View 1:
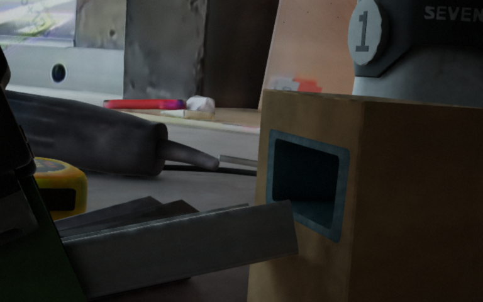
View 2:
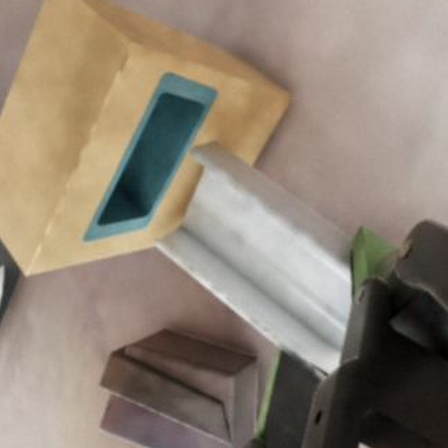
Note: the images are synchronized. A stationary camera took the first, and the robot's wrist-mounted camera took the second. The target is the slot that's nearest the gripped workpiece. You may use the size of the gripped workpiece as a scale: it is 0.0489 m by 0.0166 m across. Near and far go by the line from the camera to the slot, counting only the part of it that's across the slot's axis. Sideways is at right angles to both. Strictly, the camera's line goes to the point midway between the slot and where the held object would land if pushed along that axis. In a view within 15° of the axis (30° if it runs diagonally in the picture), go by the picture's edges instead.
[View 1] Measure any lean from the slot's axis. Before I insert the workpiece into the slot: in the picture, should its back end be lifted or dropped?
Lifted
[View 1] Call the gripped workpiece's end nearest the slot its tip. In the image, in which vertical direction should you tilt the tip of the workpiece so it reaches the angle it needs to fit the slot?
Down
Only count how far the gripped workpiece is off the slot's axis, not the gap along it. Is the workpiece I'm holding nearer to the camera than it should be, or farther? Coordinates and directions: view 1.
It's farther than it should be.
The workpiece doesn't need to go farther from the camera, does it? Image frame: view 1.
No, it doesn't.
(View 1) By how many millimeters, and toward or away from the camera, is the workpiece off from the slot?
13.0 mm away from the camera.
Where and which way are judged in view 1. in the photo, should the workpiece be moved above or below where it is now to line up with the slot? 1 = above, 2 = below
1
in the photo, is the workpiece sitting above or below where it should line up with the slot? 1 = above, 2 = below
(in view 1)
2
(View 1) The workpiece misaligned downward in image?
Yes
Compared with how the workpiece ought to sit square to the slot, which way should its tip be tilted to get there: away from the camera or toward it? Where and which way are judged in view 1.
Away from the camera
